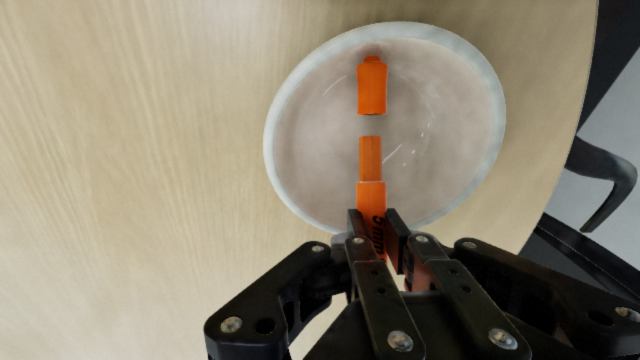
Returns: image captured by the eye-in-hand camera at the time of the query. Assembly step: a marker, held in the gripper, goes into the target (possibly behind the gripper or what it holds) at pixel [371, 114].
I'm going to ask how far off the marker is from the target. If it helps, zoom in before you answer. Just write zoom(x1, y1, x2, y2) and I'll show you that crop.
zoom(310, 90, 440, 220)
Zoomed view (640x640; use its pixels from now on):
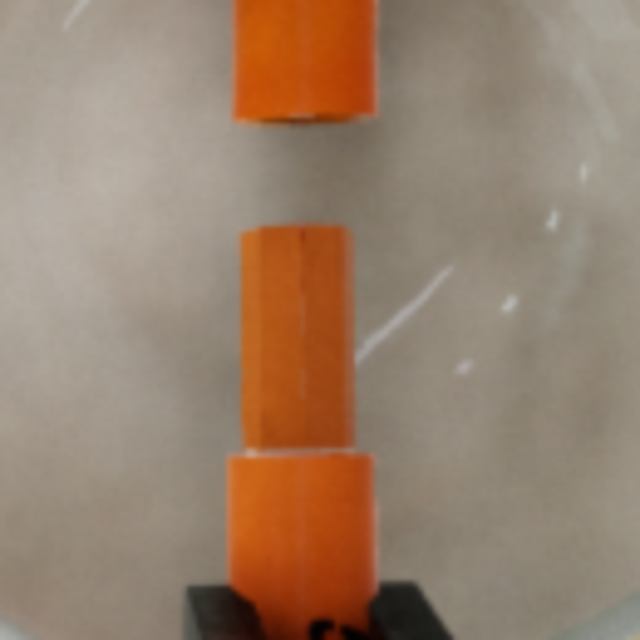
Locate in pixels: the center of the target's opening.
(304, 120)
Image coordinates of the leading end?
(296, 232)
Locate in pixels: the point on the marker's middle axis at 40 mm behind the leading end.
(301, 561)
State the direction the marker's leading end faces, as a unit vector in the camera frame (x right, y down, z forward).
[-0.02, -1.00, -0.01]
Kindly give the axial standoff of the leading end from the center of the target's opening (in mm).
13.5 mm
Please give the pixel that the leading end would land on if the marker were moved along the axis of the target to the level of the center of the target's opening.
(296, 117)
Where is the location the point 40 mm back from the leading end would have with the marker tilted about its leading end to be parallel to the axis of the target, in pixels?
(296, 554)
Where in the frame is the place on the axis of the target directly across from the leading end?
(304, 231)
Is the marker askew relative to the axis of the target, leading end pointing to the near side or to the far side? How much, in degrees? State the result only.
Far side, 8°
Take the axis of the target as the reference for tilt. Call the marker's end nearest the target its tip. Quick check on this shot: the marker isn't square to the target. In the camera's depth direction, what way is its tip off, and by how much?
Away from the camera, 8°
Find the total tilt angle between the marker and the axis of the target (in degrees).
8°
